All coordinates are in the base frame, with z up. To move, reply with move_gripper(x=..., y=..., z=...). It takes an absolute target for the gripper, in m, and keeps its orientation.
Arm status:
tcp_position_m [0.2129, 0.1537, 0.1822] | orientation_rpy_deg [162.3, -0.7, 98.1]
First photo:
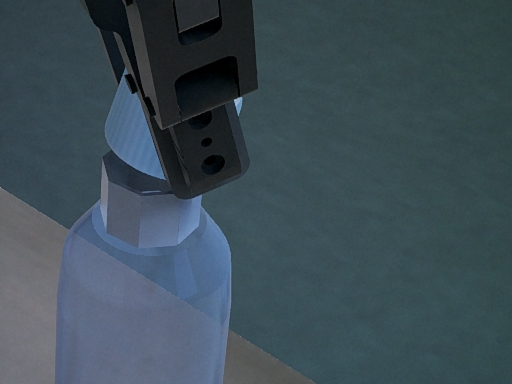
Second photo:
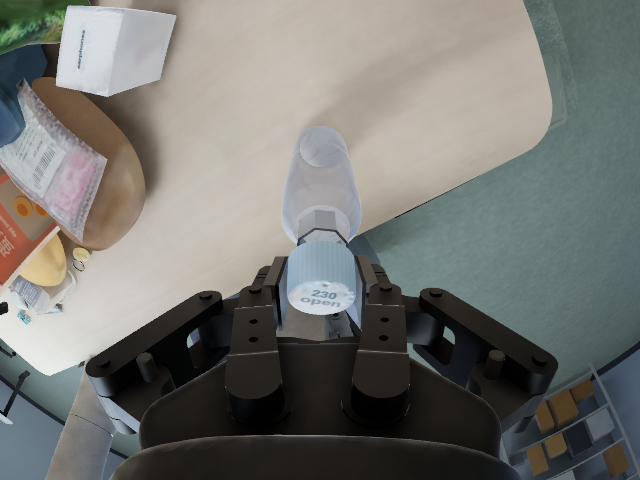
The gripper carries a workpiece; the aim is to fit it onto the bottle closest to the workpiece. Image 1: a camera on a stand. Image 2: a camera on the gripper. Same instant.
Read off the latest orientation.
[162.3, -0.7, 98.1]
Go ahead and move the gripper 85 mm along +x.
move_gripper(x=0.2979, y=0.1537, z=0.1822)
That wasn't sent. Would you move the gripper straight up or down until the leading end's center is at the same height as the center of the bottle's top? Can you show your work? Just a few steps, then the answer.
Now at [0.2129, 0.1537, 0.1822]
Move by [0.0000, 0.0000, -0.0065]
x: 0.2129 + 0.0000 = 0.2129
y: 0.1537 + 0.0000 = 0.1537
z: 0.1822 - 0.0065 = 0.1757
Answer: move_gripper(x=0.2129, y=0.1537, z=0.1757)
